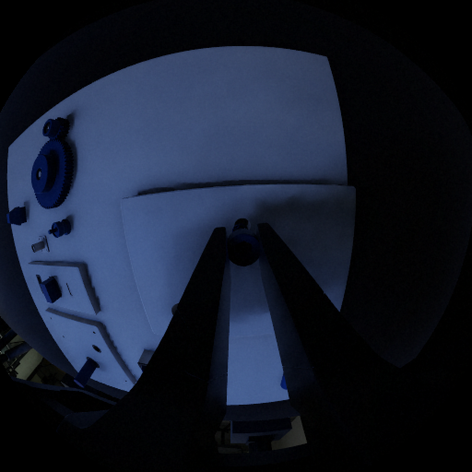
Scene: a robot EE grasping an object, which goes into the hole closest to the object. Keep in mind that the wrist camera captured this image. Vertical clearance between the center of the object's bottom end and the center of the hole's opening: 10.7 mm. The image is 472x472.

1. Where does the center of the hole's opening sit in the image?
(242, 226)
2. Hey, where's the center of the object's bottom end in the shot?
(240, 230)
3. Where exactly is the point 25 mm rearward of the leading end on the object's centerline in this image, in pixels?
(243, 247)
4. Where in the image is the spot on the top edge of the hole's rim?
(242, 218)
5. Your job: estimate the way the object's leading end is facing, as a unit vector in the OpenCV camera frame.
[-0.02, -0.28, 0.96]
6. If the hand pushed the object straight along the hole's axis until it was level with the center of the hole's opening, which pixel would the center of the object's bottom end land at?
(239, 226)
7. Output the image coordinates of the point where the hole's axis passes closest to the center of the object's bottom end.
(243, 230)
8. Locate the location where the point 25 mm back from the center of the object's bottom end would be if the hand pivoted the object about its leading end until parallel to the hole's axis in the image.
(242, 245)
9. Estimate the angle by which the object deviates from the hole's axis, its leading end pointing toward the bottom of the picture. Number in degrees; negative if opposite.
-1.9
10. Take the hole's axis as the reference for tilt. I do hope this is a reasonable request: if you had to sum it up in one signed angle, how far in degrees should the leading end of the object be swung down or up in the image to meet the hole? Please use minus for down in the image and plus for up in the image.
-1.9°
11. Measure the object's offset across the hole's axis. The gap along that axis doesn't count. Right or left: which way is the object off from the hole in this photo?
It's off to the left.
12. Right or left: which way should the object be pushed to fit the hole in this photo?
It should be pushed to the right.
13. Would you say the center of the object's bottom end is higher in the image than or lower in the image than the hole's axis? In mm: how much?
Lower, 0.2 mm
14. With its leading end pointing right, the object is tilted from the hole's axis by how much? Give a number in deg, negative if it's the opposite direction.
-0.4
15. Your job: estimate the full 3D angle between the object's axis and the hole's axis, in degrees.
1.9°
